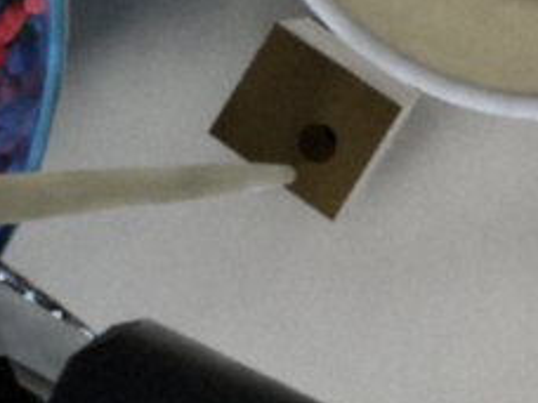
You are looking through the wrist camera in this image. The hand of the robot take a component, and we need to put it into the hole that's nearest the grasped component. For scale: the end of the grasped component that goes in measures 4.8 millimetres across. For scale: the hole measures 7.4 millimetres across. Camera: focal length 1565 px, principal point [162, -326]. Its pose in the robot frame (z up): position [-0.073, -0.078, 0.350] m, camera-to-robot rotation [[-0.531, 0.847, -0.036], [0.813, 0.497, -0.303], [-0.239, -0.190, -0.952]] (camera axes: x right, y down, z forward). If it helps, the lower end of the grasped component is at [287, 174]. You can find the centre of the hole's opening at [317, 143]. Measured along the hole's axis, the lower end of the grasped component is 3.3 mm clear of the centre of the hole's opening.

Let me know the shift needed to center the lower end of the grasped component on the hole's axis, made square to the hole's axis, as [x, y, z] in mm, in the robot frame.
[-7.4, 1.5, 0.0]
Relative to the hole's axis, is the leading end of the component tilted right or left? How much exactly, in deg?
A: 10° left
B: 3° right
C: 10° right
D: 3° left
B
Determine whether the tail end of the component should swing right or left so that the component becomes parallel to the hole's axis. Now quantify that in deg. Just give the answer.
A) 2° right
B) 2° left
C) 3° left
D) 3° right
D
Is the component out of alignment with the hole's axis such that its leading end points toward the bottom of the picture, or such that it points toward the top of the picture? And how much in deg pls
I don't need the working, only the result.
Down, 5°
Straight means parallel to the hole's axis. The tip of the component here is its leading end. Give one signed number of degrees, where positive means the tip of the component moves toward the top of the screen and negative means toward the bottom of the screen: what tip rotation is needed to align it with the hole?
5
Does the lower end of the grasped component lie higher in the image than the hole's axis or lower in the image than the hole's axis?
Lower
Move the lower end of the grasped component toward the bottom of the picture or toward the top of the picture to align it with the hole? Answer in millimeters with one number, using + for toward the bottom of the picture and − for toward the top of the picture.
-5.4
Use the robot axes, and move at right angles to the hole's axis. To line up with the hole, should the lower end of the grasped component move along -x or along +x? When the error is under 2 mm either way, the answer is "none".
-x
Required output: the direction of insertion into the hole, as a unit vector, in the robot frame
[0.00, 0.00, -1.00]
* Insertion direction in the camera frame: [0.24, 0.19, 0.95]
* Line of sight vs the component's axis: 13°
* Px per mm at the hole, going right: 5.2
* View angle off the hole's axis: 10°
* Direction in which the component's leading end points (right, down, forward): [0.30, 0.27, 0.92]
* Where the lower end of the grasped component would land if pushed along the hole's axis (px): [290, 172]
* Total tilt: 6°
